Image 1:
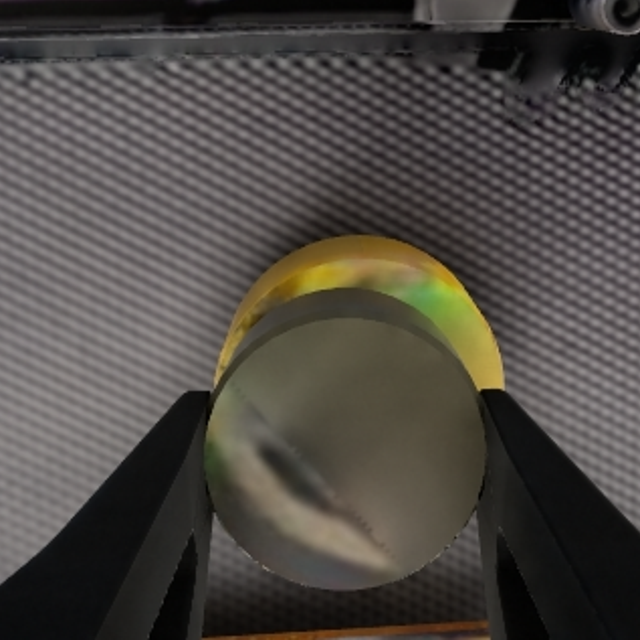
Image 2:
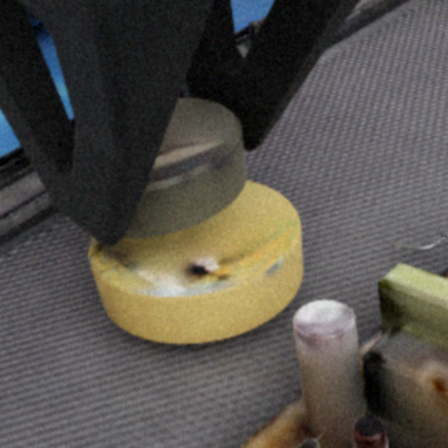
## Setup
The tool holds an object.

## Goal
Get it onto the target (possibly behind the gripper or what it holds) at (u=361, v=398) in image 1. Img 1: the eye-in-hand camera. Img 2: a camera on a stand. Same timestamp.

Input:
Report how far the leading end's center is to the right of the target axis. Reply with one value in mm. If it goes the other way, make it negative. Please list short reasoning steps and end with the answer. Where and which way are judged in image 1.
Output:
Leading end at x=344, y=411, target at x=361, y=398
Gap along the axis ≈ 9.4 mm
Pushed straight on, it lands at x=341, y=374
Its miss has a component of 17.1 px to the left
Scale that way ≈ 7.52 px/mm
Offset = 17.1 / 7.52 = 2.3 mm
So: -2.3

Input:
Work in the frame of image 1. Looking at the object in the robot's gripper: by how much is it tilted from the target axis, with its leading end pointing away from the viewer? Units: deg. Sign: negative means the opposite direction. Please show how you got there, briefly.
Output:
If it were straight, the object would be seen about 29° from end-on
It's seen about 26° from end-on
Its tail end leans 29 - 26 = 3° toward the viewer, so its leading end points away from the viewer
So: 3

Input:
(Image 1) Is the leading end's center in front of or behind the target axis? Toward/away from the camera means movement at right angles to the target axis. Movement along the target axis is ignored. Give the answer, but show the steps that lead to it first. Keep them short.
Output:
Image 1: leading end at x=344, y=411, target at x=361, y=398
Image 2: leading end at x=161, y=188, target at x=192, y=231
Let g be the gap along the axis, d the offset away from image 1's camera, and s the offset to the right in image 1
s ≈ -2.3 mm
In image 1 it looks 1.3 mm out along the axis: 0.47 g + 0.88 d + 0.02 s = 1.3
In image 2 it looks 8.5 mm out along the axis: 0.84 g - 0.39 d + 0.37 s = 8.5
Solving: g = 9.5 mm, d = -3.5 mm
So: in front

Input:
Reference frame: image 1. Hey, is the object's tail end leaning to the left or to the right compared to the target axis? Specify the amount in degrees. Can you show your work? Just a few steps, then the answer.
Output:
Leading end at x=344, y=411
10 mm back along its center line: x=345, y=454
If it were straight, that would be at x=348, y=458
The difference has a component of 2.4 px to the left
At about 9.04 px/mm, that's 2.4 / 9.04 = 0.3 mm
Its tail end leans asin(0.3 / 10) = 2° that way, so its leading end points to the right
So: 2° left
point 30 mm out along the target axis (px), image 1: x=379, y=549
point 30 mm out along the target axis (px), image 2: x=165, y=84
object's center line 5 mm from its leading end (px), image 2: x=155, y=165
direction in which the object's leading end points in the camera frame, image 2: [0.22, 0.86, 0.45]
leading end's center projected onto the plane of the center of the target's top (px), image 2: x=170, y=232
